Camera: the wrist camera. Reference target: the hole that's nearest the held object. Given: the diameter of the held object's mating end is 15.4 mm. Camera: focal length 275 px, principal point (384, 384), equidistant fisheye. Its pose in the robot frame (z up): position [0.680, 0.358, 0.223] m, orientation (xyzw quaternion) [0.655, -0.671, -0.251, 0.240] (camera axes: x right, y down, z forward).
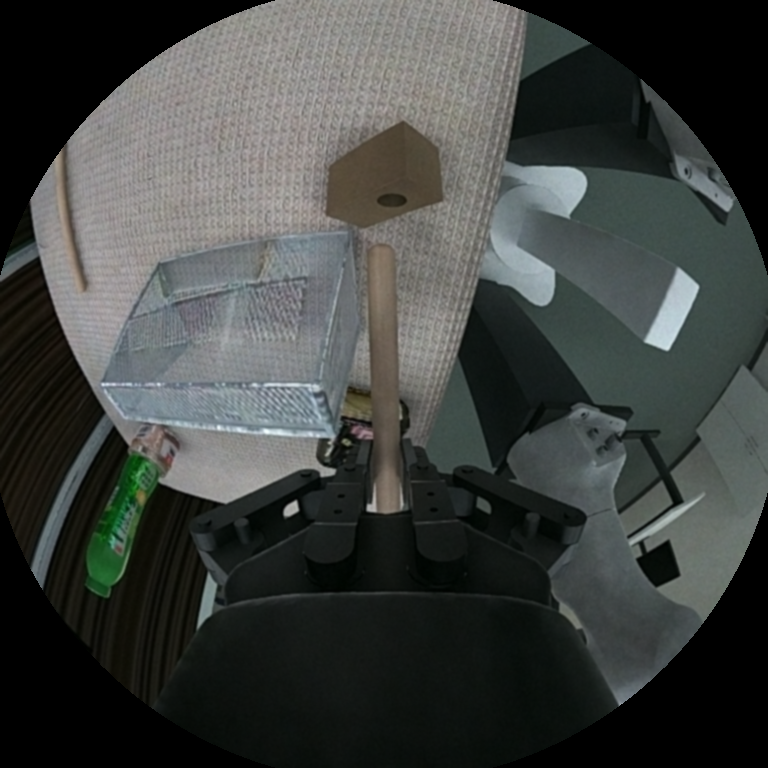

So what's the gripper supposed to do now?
Move the held object 6.3 mm to the right and 4.4 mm nearer to the camera. Then guide it straight in.
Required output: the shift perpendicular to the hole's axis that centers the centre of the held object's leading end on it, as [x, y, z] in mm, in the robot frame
[2.2, -6.4, 3.7]
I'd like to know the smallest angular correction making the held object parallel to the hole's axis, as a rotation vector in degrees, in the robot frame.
[-1, 0, -1]
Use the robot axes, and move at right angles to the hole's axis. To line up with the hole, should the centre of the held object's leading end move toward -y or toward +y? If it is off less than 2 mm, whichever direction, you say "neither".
-y
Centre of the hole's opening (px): (392, 200)
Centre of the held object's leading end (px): (380, 245)
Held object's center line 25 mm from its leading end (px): (382, 289)
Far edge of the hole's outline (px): (391, 207)
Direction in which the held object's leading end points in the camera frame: [-0.03, -0.99, -0.14]
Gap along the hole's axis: 26.4 mm
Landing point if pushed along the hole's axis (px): (380, 204)
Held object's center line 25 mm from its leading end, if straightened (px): (380, 289)
